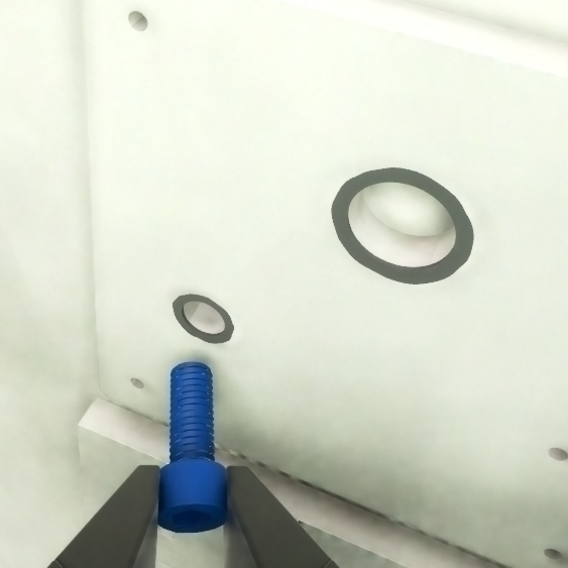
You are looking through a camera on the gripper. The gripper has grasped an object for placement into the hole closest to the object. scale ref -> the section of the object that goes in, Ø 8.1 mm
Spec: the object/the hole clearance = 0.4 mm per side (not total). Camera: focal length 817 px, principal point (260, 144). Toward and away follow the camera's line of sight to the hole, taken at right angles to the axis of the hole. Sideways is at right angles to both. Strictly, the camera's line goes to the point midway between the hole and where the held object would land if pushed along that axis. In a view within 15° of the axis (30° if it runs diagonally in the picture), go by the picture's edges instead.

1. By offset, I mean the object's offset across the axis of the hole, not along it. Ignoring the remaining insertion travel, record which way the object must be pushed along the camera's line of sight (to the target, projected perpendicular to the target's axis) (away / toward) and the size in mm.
Toward, 9.4 mm

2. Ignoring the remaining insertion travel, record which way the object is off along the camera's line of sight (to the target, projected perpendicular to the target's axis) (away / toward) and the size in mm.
Away, 9.4 mm

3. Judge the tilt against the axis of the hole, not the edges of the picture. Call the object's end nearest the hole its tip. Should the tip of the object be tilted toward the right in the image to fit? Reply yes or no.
yes

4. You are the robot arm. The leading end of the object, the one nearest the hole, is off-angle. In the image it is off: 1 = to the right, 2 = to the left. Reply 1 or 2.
2
